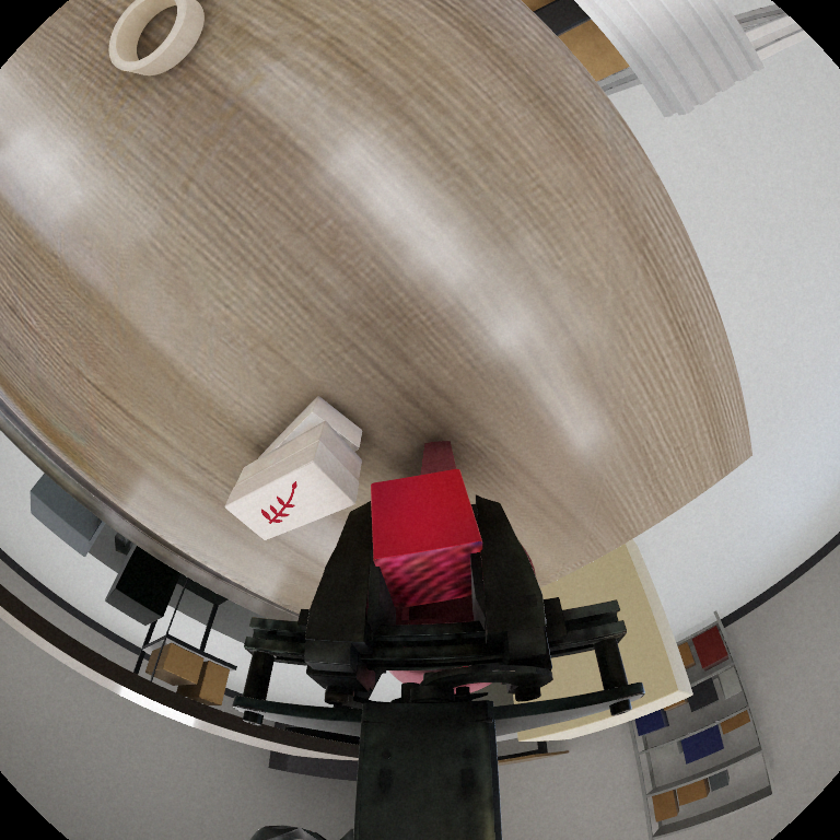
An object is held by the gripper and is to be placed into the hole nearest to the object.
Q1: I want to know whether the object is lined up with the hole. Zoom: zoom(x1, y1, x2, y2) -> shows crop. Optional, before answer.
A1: zoom(350, 500, 530, 680)
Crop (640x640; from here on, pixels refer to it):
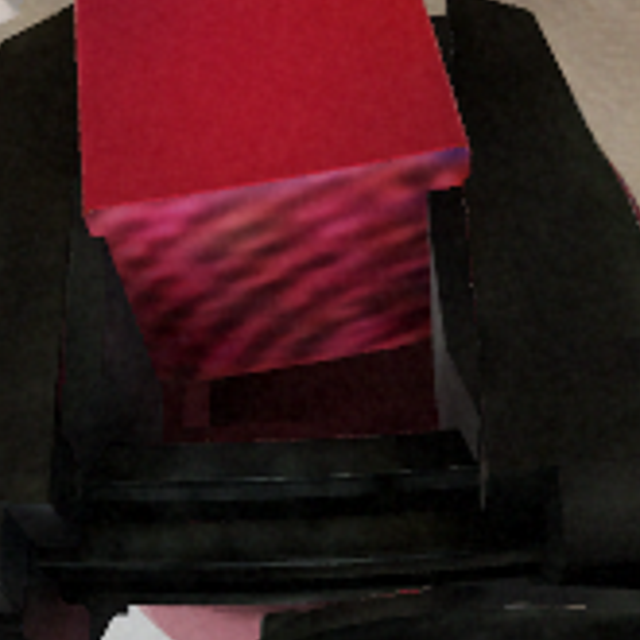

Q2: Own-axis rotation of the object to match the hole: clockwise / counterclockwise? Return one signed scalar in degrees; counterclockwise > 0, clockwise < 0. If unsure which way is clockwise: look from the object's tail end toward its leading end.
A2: -8

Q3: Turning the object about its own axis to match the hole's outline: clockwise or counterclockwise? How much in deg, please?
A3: clockwise, 8°

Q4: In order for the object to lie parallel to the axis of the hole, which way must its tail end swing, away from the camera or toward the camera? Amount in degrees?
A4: toward, 1°

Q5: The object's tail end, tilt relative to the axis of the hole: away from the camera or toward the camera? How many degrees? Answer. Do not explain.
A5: away, 1°

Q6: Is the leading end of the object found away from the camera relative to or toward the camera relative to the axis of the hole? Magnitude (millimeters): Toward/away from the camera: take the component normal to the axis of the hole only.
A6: toward, 0.5 mm

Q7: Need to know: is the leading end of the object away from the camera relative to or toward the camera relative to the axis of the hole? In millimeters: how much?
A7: toward, 0.5 mm

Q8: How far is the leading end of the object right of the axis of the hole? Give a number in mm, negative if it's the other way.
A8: -3.5

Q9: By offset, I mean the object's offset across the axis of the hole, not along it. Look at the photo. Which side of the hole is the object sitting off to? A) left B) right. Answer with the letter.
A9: A

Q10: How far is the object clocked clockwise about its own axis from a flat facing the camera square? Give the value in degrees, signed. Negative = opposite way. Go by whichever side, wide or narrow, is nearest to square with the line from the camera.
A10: 0

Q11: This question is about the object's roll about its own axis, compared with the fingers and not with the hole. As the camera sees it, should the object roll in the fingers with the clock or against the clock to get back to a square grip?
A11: with the clock

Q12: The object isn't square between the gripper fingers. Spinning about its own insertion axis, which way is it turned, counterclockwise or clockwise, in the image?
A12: counterclockwise

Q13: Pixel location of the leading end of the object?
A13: (285, 232)

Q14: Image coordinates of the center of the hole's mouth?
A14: (330, 289)

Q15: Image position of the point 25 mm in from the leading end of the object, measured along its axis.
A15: (256, 62)

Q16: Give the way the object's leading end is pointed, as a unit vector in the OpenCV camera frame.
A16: [0.11, 0.83, 0.55]

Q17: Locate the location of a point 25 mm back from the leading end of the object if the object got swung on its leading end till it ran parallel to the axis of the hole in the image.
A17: (258, 67)

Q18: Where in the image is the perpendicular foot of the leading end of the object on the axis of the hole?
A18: (322, 223)

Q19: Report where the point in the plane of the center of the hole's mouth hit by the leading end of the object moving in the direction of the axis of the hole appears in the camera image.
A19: (296, 298)
